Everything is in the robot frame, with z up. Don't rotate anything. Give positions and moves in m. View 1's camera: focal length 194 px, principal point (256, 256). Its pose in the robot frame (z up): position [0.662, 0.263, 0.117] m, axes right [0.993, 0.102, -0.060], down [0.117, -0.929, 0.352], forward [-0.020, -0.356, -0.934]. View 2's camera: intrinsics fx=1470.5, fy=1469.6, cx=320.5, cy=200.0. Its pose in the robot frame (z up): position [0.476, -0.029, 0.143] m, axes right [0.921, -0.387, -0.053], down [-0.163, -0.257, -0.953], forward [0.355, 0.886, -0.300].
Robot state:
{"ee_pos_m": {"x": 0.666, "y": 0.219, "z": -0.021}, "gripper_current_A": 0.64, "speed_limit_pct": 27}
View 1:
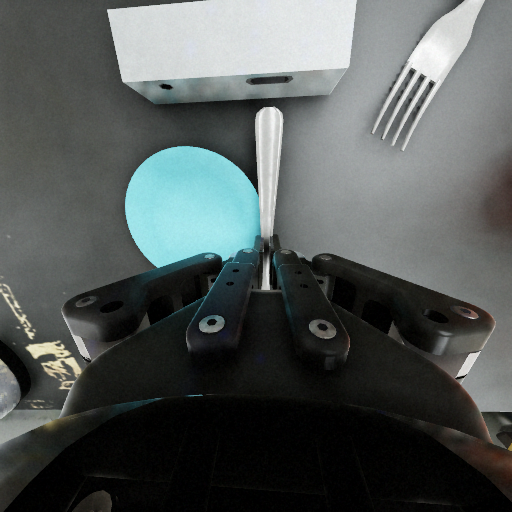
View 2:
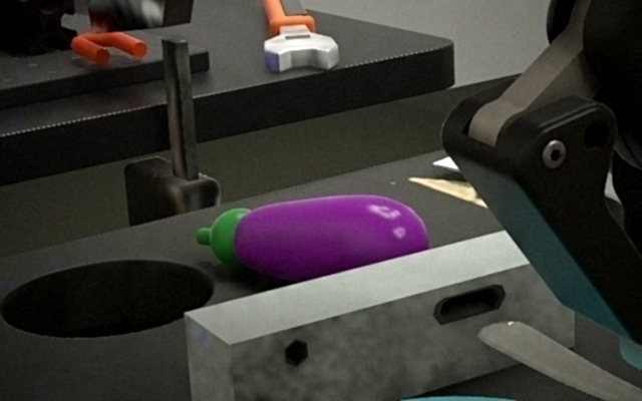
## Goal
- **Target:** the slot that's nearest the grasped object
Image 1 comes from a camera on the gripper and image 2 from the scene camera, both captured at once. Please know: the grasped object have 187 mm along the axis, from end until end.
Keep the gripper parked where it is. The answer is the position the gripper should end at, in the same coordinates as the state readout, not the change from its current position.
{"x": 0.666, "y": 0.219, "z": -0.021}

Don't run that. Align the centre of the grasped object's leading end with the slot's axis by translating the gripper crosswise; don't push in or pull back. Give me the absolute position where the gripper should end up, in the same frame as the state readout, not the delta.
{"x": 0.666, "y": 0.219, "z": -0.018}

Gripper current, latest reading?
0.64 A
